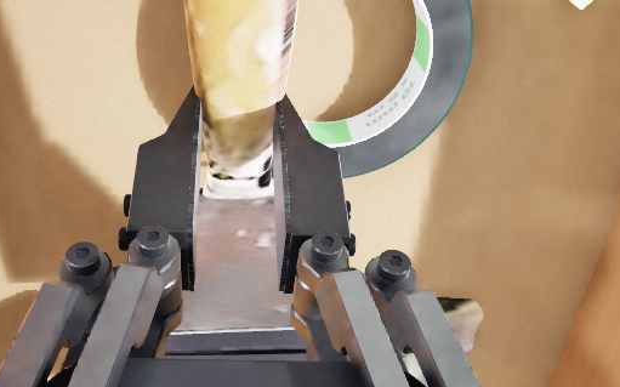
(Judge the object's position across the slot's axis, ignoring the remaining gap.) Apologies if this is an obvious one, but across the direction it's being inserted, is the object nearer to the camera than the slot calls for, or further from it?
nearer
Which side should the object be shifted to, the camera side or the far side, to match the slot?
The far side, 2.6 mm.
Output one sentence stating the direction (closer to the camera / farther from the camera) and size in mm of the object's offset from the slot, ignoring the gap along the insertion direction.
The object is 2.6 mm closer to the camera.
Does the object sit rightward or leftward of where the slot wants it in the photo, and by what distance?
Leftward, 3.3 mm
